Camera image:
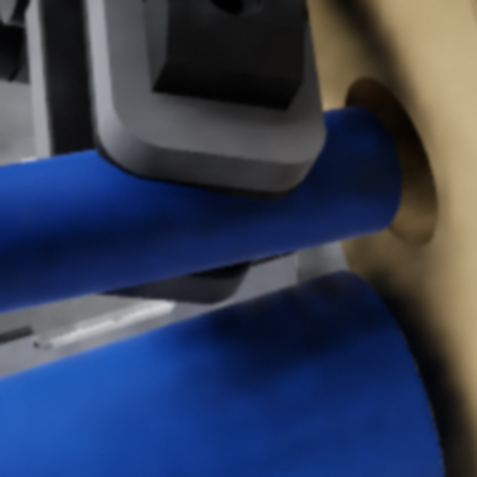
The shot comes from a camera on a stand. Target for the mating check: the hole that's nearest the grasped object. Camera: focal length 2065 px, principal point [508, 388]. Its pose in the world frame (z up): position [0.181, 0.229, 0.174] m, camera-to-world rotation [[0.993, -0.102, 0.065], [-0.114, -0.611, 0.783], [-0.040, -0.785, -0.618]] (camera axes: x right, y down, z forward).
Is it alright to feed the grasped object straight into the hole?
No. Tilt the grasped object's rear end 8° toward the bottom of the picture and 11° to the far side, pivoting on its leading end. Then slide it straight in.
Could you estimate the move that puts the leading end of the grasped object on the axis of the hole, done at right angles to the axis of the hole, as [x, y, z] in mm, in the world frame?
[-0.1, 0.2, -0.4]
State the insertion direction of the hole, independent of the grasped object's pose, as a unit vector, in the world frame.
[0.89, 0.45, 0.00]
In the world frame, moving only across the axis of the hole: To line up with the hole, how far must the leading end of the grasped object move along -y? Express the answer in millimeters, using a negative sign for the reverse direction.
-0.2
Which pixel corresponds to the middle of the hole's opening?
[389, 163]
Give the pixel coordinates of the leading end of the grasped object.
[368, 169]
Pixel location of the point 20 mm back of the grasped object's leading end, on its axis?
[210, 199]
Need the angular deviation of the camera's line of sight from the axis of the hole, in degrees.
66
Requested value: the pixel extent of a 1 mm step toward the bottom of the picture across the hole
9.2
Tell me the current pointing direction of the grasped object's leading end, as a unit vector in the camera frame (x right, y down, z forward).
[0.78, -0.22, 0.59]
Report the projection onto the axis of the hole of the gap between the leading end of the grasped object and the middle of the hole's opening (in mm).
2.8
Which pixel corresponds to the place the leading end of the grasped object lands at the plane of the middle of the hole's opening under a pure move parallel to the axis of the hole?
[390, 160]
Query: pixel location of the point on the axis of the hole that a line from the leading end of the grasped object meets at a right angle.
[368, 171]
